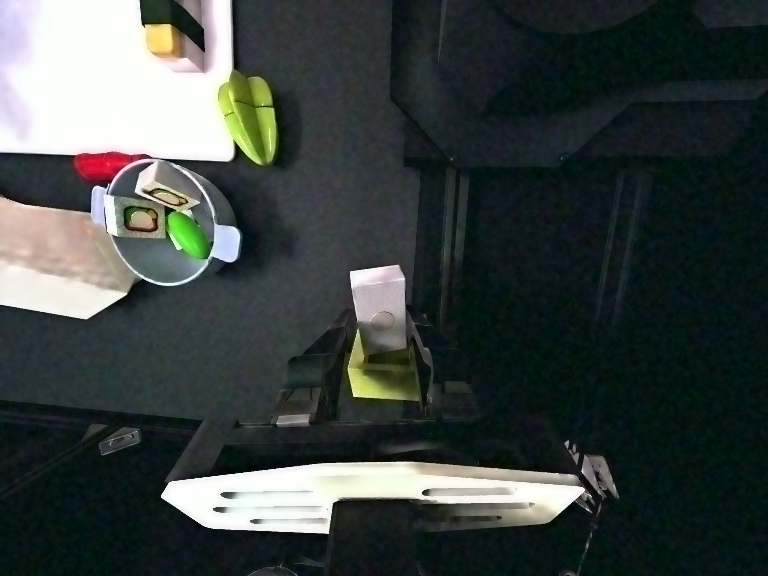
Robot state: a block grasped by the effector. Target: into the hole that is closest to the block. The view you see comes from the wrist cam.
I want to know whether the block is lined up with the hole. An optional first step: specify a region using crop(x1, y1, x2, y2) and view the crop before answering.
crop(310, 250, 450, 390)
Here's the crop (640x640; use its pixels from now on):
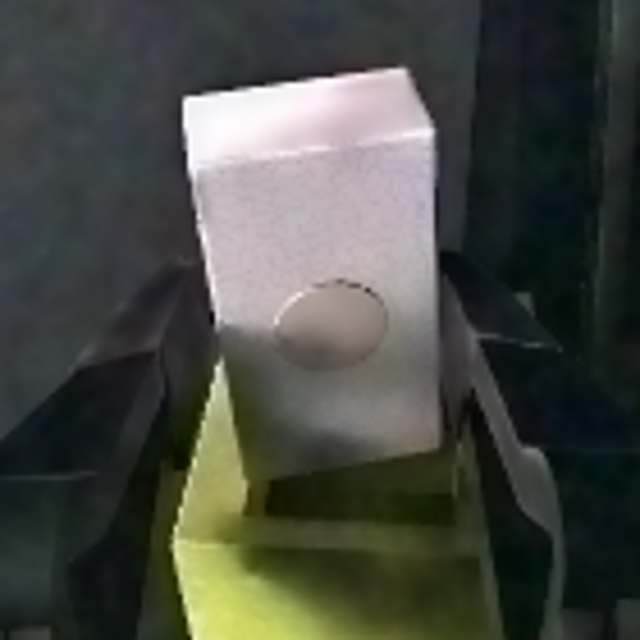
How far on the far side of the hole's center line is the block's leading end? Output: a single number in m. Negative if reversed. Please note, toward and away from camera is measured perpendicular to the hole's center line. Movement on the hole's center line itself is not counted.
0.010
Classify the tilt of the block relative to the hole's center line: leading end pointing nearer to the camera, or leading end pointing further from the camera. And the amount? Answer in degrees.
0°
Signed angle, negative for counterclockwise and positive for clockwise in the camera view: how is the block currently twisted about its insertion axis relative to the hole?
-15°
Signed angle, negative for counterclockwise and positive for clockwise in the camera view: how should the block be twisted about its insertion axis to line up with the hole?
15°
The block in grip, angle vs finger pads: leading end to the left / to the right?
right
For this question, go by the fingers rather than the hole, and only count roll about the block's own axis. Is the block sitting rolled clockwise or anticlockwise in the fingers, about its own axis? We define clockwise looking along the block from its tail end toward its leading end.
anticlockwise
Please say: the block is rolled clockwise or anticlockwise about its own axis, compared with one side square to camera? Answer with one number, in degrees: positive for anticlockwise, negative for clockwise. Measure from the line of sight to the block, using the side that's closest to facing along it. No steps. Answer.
5
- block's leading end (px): (335, 426)
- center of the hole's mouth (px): (353, 472)
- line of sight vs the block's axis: 42°
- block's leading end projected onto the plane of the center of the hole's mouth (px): (335, 432)
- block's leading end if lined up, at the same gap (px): (353, 467)
